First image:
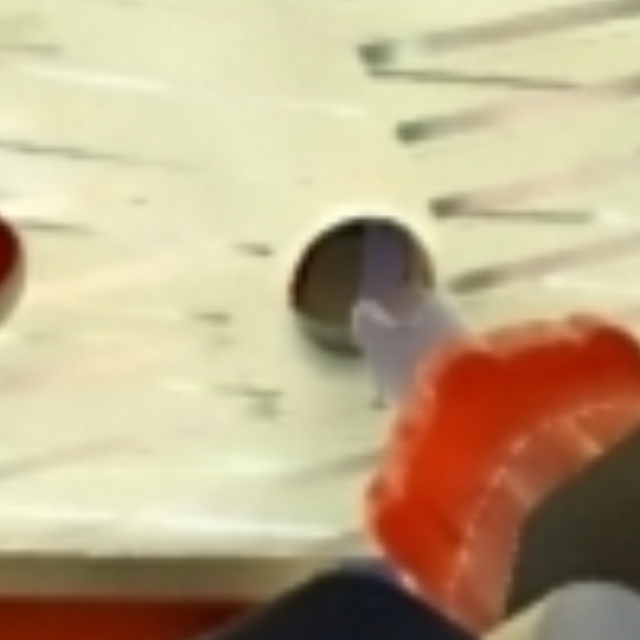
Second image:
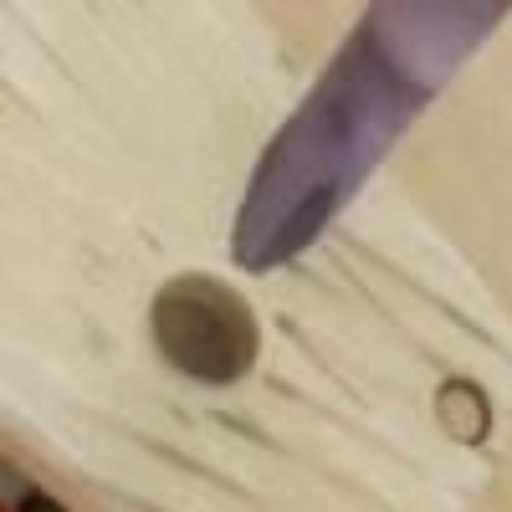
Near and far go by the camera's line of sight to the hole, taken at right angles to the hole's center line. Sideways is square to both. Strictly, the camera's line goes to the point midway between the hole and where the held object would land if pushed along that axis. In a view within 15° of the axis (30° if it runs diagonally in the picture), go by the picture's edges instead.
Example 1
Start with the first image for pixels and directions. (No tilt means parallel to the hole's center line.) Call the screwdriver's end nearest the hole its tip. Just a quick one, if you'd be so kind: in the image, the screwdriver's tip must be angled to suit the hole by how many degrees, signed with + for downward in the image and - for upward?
-8°
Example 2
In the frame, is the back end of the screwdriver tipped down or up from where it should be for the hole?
up
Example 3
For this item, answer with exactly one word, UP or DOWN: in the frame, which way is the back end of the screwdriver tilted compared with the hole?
UP
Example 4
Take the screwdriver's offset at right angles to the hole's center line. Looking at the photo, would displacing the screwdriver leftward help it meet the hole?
No
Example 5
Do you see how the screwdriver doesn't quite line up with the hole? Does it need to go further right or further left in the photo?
It needs to go further right.
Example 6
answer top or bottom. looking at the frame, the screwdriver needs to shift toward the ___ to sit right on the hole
bottom
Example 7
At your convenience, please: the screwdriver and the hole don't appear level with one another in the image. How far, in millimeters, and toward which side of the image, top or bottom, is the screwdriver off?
Toward the top, 2.5 mm
